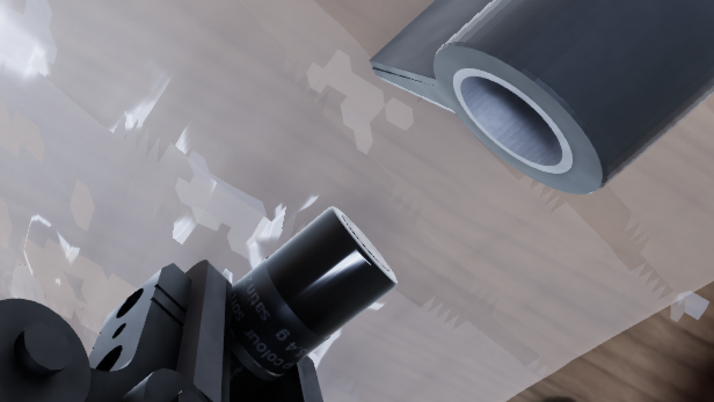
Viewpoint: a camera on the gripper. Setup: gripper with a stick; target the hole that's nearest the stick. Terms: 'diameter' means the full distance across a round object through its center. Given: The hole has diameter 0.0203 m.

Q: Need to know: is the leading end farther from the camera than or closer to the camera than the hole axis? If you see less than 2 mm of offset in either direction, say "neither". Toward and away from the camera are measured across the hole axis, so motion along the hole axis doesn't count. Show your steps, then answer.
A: Leading end at (366, 242), hole at (507, 121)
Gap along the axis ≈ 31.0 mm
Pushed straight in, it lands at (499, 125)
Its miss has a component of 8.4 px farther from the camera
Scale that way ≈ 2.25 px/mm
Offset = 8.4 / 2.25 = 3.7 mm
Final answer: farther

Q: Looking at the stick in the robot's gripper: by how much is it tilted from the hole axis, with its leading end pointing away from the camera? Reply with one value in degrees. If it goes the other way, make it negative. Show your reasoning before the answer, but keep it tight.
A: Leading end at (366, 242)
30 mm back along its center line: (244, 338)
If it were straight, that would be at (243, 349)
The difference has a component of 5.6 px farther from the camera
At about 1.48 px/mm, that's 5.6 / 1.48 = 3.8 mm
Its rear end leans asin(3.8 / 30) = 7° that way, so its leading end points closer to the camera
Final answer: -7

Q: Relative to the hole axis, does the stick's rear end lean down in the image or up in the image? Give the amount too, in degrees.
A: 3 degrees up

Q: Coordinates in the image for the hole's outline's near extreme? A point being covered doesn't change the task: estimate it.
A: (528, 103)

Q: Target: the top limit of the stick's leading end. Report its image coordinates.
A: (333, 203)

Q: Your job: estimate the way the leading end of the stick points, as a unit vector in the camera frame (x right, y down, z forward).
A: [0.73, -0.65, -0.20]

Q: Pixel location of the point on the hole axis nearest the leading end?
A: (368, 243)
